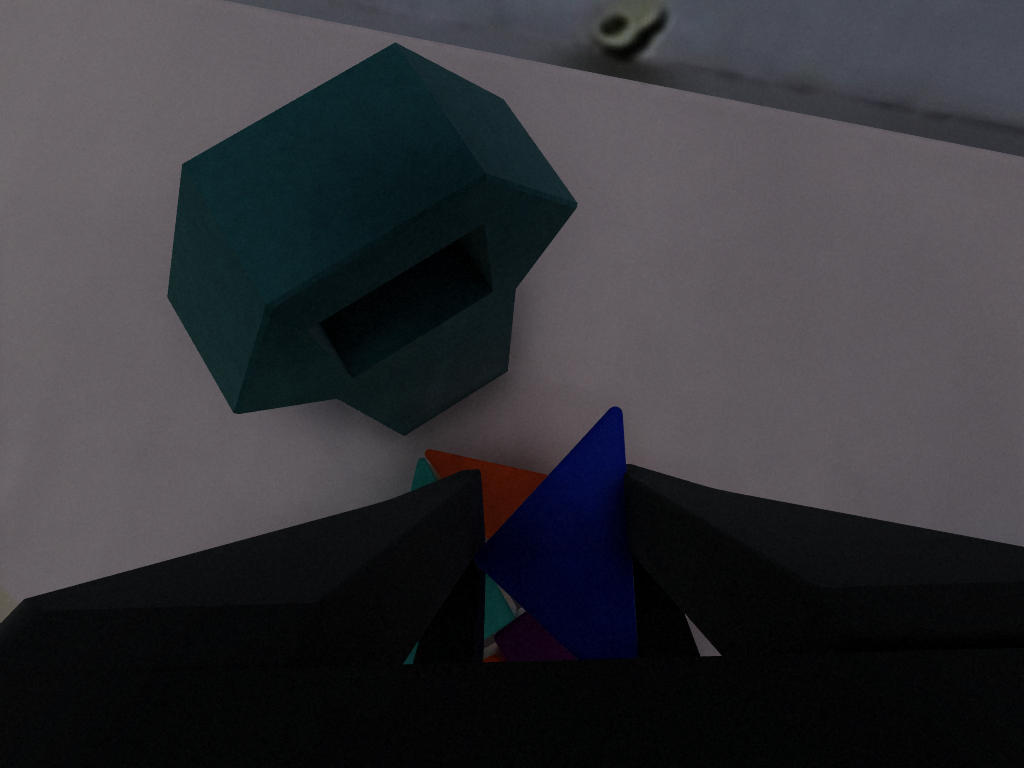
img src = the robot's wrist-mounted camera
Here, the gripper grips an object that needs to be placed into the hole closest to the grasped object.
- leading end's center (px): (544, 490)
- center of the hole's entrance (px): (411, 308)
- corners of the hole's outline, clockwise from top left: (306, 330), (484, 223), (493, 291), (352, 378)
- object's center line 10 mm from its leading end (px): (595, 538)
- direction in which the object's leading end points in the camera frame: [-0.73, -0.66, 0.19]
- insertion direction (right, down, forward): [-0.54, -0.82, 0.19]
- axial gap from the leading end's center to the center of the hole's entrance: 35.0 mm
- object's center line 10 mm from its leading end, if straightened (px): (582, 549)
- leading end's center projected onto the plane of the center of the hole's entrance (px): (420, 298)
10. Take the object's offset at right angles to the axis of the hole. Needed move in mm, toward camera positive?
-2.0 mm
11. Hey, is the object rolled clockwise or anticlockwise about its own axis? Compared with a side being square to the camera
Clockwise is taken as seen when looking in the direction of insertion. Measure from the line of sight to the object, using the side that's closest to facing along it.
clockwise
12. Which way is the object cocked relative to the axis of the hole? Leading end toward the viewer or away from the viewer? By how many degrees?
1 degree away
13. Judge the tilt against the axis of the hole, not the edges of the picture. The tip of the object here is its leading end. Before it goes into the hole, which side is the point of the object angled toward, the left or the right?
It's angled toward the left.
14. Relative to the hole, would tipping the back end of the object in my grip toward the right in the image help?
No
